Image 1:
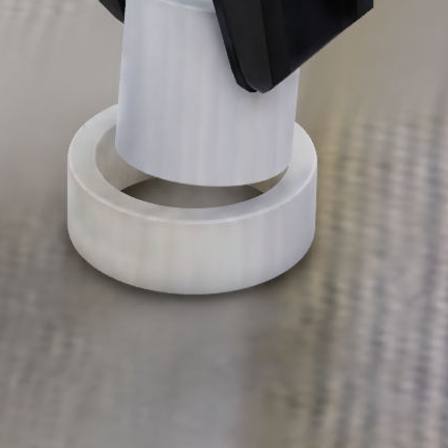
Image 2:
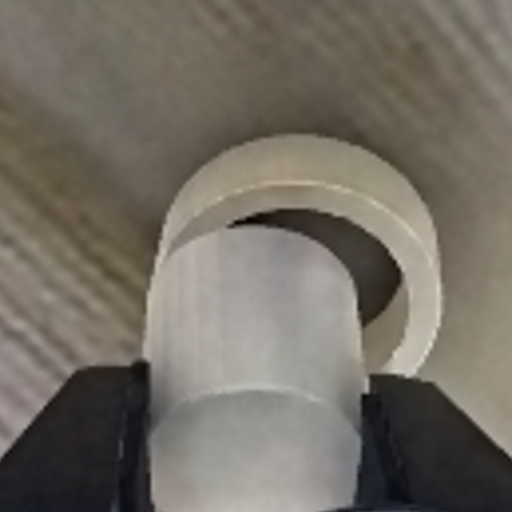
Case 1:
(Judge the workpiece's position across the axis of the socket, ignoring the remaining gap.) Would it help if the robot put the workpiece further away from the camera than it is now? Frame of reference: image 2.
Yes
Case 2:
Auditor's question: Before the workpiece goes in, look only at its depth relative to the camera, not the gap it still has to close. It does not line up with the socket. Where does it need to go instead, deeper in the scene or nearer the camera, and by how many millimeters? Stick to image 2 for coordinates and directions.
Deeper in the scene, 3 mm
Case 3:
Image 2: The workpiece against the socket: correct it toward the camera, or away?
away
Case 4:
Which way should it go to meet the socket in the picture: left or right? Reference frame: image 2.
Right
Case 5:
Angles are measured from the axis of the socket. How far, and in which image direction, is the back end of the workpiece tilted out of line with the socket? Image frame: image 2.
5° to the right
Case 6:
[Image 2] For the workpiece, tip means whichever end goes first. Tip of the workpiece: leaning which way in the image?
Left
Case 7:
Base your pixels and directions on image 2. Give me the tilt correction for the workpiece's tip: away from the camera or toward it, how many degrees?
Away from the camera, 9°
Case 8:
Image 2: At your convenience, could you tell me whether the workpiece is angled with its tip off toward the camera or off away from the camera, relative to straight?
Toward
